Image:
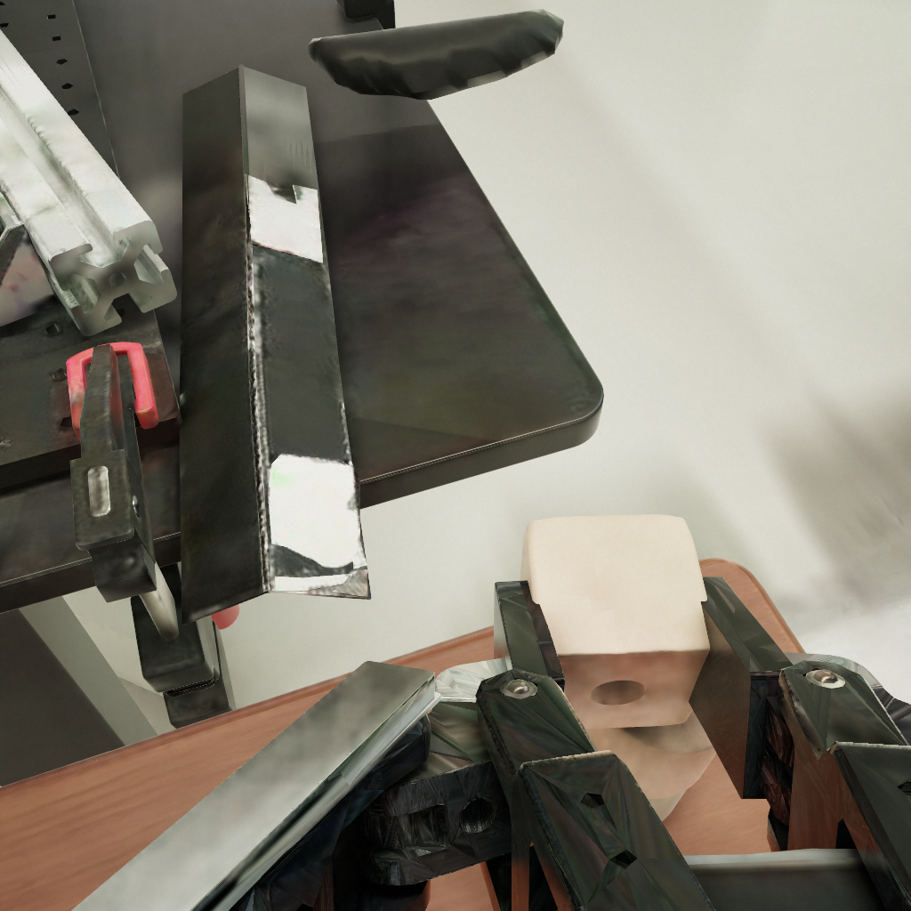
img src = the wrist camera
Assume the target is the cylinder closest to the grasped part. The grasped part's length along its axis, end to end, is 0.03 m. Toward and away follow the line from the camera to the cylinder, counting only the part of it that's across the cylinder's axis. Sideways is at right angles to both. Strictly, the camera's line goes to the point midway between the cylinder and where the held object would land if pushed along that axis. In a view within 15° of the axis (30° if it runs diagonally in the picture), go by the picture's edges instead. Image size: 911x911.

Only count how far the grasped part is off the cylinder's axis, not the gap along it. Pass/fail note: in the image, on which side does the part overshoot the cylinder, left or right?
Left

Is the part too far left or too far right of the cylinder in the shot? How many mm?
Left, 14.1 mm

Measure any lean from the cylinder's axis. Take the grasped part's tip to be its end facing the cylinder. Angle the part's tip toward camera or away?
away

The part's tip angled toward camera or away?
toward

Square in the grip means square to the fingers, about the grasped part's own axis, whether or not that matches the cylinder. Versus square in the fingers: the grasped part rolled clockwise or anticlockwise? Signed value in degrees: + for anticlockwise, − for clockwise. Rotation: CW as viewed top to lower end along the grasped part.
0

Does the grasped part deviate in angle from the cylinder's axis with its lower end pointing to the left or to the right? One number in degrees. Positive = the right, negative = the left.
+1

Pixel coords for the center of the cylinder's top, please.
(669, 680)

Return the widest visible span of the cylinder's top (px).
155

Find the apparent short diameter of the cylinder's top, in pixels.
131

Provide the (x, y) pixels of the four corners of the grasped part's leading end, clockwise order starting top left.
(517, 602), (660, 598), (686, 726), (528, 731)

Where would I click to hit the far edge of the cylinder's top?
(689, 619)

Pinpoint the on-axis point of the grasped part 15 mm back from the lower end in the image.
(607, 623)

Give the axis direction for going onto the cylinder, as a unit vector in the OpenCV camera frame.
[0.00, 0.61, 0.79]

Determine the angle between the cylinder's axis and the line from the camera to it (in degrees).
27

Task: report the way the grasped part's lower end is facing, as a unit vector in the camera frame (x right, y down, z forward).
[0.00, 0.64, 0.76]

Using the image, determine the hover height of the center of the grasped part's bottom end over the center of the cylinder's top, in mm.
2.1

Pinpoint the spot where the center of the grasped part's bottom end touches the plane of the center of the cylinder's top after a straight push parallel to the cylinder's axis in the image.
(596, 666)

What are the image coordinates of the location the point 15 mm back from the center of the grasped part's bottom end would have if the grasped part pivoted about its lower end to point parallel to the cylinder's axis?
(607, 626)
